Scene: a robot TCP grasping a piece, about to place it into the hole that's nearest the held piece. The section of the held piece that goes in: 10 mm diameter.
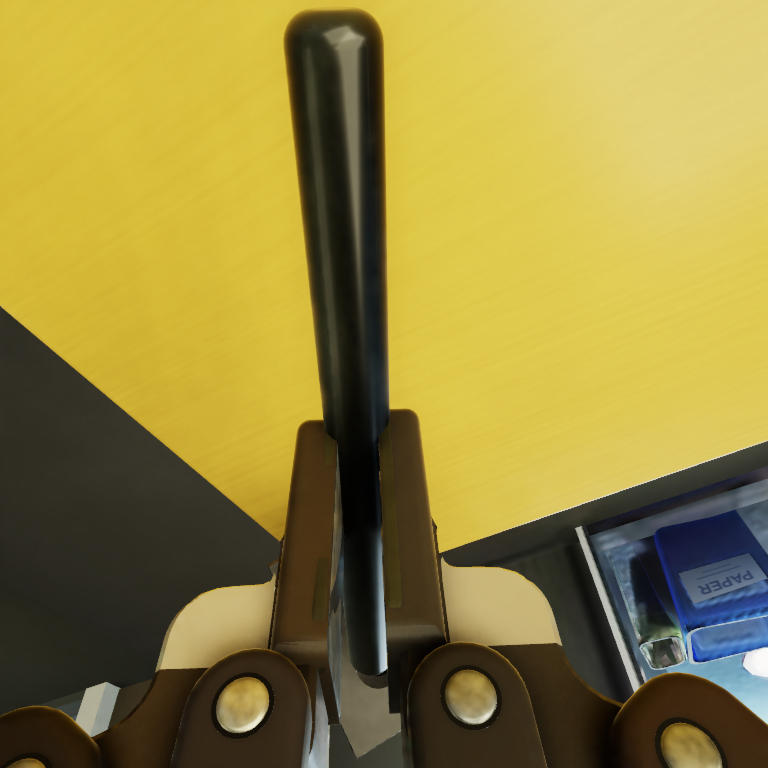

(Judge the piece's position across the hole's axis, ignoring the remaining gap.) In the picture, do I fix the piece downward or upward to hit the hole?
Fix it downward in the picture.
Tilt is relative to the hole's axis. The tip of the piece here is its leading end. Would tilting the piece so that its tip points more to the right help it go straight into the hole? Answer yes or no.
no
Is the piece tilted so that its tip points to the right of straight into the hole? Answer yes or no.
yes
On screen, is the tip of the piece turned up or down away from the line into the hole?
down
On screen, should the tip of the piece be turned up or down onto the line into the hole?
up
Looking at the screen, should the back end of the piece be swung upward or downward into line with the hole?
downward
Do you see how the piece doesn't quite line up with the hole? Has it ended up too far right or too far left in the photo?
It's ended up too far left.
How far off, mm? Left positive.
1.8 mm
